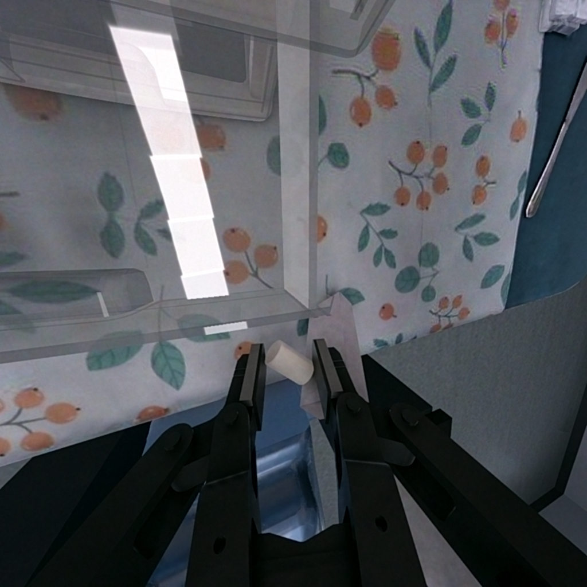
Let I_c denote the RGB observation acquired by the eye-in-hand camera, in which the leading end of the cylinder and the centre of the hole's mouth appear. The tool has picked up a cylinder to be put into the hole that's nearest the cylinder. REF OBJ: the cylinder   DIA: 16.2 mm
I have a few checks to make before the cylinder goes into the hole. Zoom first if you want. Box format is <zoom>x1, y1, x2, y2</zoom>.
<zoom>260, 310, 360, 410</zoom>
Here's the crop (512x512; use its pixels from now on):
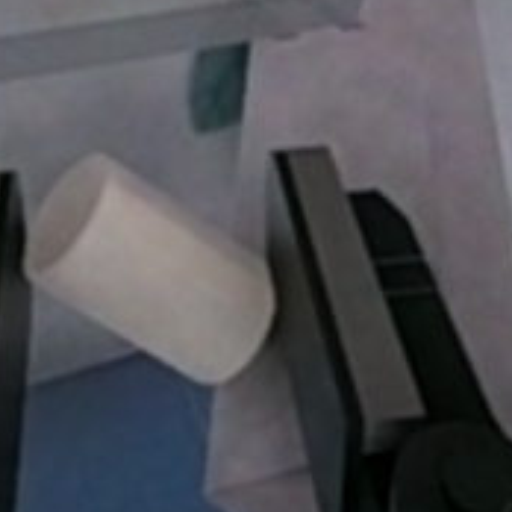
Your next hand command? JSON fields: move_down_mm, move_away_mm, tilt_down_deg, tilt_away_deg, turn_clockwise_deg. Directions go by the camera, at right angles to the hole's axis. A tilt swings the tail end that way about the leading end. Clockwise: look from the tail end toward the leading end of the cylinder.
{"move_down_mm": -5.7, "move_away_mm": 0.1, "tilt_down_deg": -3, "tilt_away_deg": -3, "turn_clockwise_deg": 0}
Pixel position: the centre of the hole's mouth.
(305, 316)
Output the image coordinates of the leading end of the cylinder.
(232, 320)
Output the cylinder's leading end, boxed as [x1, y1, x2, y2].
[189, 258, 278, 386]
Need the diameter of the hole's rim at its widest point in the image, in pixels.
142
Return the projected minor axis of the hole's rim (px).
93
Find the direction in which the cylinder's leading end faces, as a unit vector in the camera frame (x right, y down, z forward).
[0.75, 0.59, 0.30]
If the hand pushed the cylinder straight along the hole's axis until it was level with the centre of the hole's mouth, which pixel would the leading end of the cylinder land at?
(282, 356)
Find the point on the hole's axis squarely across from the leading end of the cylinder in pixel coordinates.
(257, 279)
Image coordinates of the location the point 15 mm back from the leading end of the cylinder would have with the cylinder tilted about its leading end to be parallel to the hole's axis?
(148, 258)
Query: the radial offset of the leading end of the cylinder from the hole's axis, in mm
5.7
